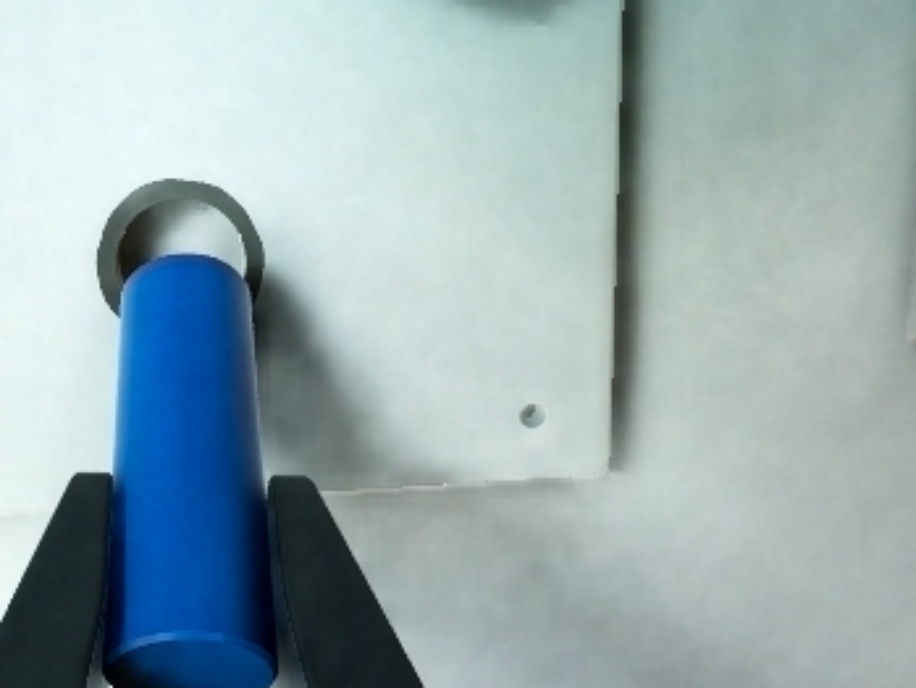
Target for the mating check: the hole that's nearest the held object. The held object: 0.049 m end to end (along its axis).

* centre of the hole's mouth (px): x=180, y=264
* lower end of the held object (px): x=185, y=299
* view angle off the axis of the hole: 7.2°

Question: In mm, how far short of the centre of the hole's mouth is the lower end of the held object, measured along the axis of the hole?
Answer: Unclear when looking along the axis: about 0 to 13 mm. A side view would help.
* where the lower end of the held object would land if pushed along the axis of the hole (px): x=185, y=289
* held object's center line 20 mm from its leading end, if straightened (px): x=185, y=329

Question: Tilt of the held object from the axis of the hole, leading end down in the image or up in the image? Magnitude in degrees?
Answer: 34.6° up

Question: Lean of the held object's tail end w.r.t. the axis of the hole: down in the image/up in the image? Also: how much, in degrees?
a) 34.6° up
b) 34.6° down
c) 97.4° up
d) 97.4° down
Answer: b

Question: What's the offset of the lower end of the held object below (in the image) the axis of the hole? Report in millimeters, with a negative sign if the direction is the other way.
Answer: 3

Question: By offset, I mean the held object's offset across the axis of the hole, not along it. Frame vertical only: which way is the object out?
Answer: Toward the bottom

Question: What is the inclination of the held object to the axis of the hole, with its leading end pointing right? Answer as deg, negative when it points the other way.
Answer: -0.9
